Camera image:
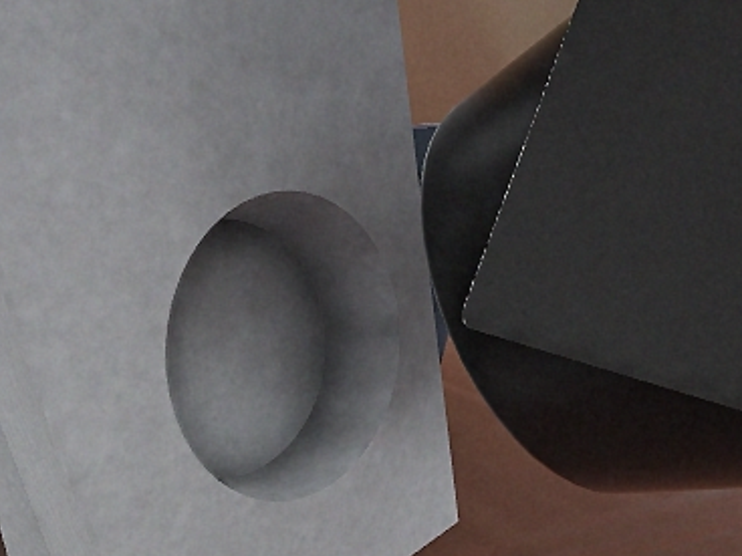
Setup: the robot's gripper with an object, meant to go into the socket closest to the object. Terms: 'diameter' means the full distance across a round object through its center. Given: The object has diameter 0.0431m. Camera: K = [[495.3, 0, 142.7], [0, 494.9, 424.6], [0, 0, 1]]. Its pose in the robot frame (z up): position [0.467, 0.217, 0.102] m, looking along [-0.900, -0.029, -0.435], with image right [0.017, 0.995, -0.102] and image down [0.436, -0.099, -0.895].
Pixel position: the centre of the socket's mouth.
[298, 352]
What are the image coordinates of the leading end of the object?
[560, 287]
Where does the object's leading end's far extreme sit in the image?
[652, 286]
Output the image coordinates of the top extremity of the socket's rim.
[297, 190]
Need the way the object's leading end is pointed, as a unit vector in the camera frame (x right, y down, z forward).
[-0.41, 0.19, 0.89]
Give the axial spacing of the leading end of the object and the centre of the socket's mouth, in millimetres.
27.2 mm
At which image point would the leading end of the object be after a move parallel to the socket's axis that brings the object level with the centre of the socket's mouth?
[348, 308]
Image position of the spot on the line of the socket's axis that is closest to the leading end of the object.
[500, 351]
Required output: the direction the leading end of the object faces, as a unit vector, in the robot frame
[-0.73, -0.45, -0.52]
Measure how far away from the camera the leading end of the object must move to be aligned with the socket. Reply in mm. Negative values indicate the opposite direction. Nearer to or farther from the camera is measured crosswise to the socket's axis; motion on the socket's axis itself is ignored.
-10.1
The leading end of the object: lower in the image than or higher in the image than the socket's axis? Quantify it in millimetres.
higher, 6.1 mm
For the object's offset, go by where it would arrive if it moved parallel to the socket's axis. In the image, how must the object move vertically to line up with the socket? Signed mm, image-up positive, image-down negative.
-6.1 mm
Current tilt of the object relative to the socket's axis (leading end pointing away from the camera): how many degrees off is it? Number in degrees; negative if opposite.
0
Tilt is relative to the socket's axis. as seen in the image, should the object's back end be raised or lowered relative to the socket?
it should be lowered.
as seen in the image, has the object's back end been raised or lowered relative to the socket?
it's been raised.
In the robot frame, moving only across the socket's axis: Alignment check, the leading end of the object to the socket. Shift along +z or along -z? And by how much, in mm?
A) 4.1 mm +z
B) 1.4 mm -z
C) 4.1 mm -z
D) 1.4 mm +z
C
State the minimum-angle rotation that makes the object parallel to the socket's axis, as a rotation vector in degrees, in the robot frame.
[-8, 16, -3]
